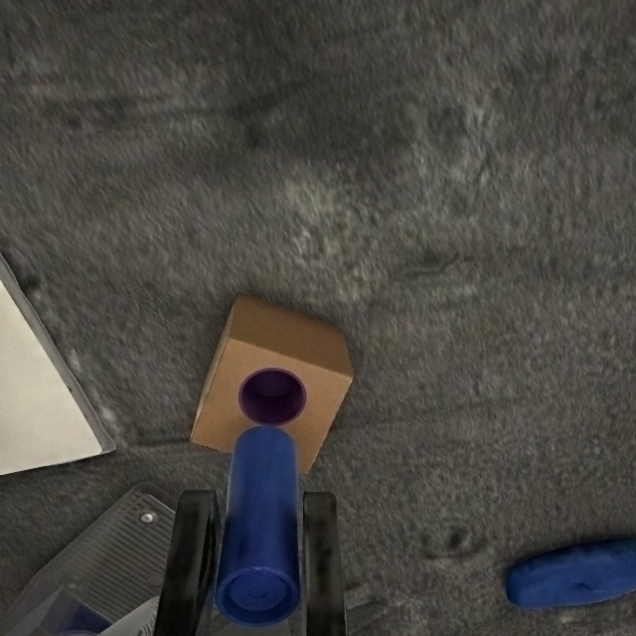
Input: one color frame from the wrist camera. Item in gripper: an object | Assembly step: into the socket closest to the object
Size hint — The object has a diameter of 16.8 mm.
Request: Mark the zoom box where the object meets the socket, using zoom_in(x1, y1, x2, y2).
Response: zoom_in(130, 256, 510, 636)
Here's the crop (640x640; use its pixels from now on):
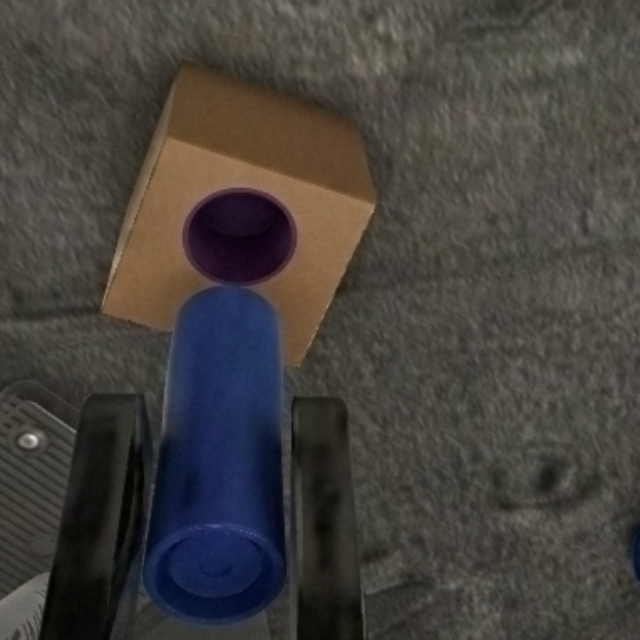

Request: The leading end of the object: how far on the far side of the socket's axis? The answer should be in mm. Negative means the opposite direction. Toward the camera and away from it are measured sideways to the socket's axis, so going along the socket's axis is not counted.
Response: -0.6

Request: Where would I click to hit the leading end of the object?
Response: [227, 329]

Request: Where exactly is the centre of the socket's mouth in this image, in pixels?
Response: [240, 238]

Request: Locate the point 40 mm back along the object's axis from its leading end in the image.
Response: [216, 542]

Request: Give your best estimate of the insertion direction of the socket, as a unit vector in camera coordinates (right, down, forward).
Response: [-0.07, -0.39, 0.92]

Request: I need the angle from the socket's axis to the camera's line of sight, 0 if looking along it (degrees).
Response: 31°

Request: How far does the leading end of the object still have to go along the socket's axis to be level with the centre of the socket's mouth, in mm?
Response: 28.4 mm

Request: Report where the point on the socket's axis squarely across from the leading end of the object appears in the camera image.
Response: [237, 333]

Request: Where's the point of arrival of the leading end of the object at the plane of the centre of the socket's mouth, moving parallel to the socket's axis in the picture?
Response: [230, 235]
